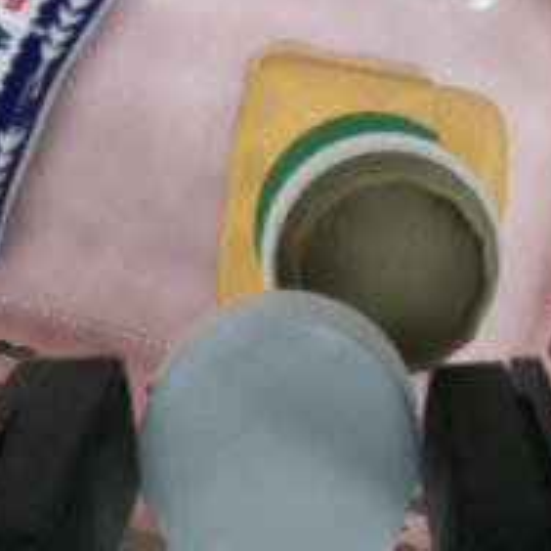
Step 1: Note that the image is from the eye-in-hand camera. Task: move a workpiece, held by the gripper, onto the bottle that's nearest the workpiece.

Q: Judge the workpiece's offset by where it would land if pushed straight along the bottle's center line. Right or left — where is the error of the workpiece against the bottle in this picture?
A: Left
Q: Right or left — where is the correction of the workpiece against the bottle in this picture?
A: Right
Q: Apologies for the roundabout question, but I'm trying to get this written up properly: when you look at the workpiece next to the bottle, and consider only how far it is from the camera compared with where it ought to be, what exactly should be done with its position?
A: Move it closer to the camera
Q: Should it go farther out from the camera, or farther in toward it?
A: Farther in toward the camera, 13 mm.
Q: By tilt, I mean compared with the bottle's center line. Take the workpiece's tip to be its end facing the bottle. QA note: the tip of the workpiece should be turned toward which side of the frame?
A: Left
